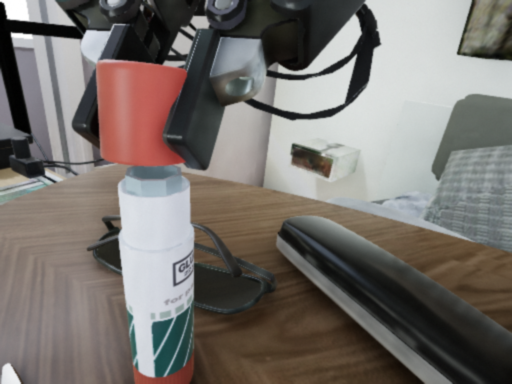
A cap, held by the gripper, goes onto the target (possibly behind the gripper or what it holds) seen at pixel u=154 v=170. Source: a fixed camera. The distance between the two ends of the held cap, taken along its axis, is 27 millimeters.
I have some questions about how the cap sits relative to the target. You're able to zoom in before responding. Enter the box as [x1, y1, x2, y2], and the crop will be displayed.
[30, 10, 210, 190]
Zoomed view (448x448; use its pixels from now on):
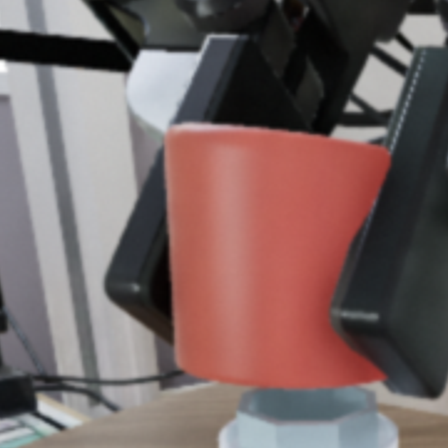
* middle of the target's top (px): (309, 400)
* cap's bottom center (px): (293, 364)
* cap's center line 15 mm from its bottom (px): (291, 241)
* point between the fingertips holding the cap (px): (280, 350)
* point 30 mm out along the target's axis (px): (296, 164)
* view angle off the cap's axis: 78 degrees
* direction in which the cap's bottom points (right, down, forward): [-0.09, 0.95, 0.30]
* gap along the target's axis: 6.5 mm
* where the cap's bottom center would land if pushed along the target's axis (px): (296, 412)
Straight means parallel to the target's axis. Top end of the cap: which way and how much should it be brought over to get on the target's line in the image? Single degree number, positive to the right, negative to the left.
-2°
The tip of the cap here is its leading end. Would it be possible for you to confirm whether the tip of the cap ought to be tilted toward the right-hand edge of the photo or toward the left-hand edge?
It ought to be tilted toward the right-hand edge.
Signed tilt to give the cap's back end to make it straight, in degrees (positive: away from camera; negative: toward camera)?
-5°
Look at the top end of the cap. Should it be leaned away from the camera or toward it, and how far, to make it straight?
Toward the camera, 5 degrees
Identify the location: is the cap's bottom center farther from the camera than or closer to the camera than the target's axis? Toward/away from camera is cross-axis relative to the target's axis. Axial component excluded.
closer
